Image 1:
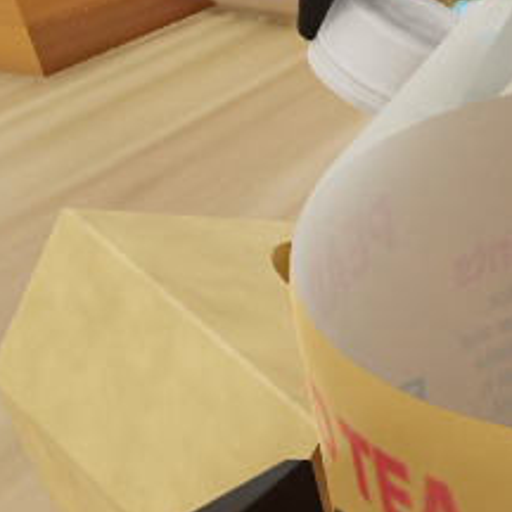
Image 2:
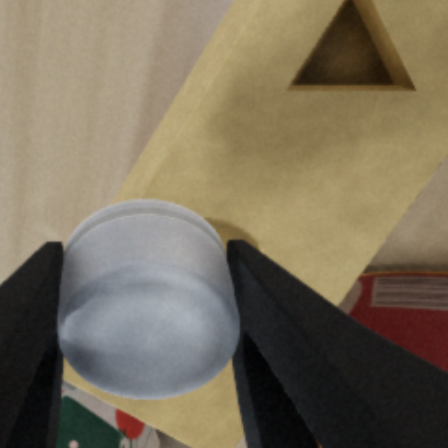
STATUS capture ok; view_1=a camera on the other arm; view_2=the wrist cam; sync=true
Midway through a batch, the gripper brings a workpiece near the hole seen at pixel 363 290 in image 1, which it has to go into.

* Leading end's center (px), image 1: [385, 86]
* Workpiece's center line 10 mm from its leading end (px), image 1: [406, 43]
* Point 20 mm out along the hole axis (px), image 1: [413, 198]
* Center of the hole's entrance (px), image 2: [201, 282]
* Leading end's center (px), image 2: [143, 268]
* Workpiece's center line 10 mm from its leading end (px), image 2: [146, 310]
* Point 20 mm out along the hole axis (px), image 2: [215, 331]
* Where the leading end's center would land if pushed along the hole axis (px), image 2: [139, 205]
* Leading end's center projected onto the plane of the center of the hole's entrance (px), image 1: [314, 224]
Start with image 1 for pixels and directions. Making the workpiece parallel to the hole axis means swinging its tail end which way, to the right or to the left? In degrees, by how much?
1° right
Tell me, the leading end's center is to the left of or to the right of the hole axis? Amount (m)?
0.014 m left
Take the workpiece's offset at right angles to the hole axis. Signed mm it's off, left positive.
14 mm
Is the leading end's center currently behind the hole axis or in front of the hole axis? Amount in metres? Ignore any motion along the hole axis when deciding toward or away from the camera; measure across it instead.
0.021 m behind
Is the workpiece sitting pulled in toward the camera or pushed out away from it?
Pushed out away from the camera, 21 mm.
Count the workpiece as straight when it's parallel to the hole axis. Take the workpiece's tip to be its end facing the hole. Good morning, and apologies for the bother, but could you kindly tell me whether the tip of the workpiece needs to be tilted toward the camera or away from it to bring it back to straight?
Toward
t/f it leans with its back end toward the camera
true
